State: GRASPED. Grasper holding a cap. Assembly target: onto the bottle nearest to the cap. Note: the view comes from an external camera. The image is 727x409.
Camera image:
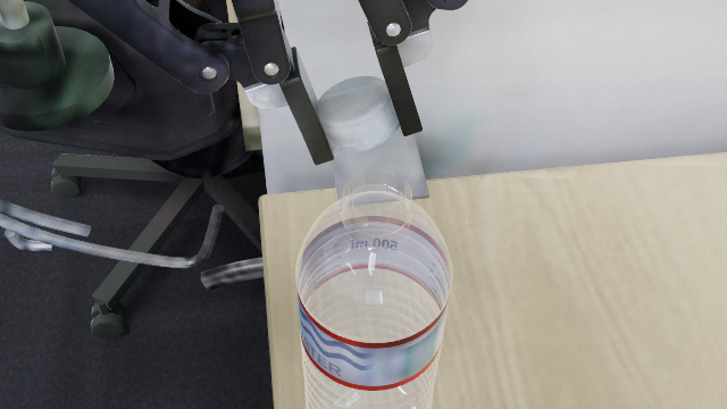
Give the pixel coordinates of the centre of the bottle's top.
x=377, y=193
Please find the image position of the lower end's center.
x=362, y=125
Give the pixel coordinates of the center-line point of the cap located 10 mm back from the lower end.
x=353, y=103
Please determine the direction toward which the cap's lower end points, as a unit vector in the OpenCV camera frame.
[0.29, 0.70, 0.65]
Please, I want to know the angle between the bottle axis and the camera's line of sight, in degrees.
40.9°
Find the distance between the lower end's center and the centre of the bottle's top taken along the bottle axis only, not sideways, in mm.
21.1 mm
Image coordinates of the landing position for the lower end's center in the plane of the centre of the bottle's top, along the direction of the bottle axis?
x=361, y=166
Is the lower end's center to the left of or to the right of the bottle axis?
left
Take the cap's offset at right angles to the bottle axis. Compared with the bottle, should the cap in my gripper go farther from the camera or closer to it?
It should go closer to the camera.
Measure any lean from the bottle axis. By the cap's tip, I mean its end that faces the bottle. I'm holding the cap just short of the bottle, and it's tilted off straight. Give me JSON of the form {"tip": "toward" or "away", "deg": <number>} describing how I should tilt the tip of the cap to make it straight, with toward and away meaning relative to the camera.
{"tip": "away", "deg": 6.5}
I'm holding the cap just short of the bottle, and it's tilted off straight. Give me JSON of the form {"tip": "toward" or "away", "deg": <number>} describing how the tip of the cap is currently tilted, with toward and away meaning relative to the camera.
{"tip": "toward", "deg": 6.5}
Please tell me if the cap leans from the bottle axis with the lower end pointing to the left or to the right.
right
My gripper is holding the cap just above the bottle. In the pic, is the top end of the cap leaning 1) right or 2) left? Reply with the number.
2
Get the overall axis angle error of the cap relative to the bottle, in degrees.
19.0°
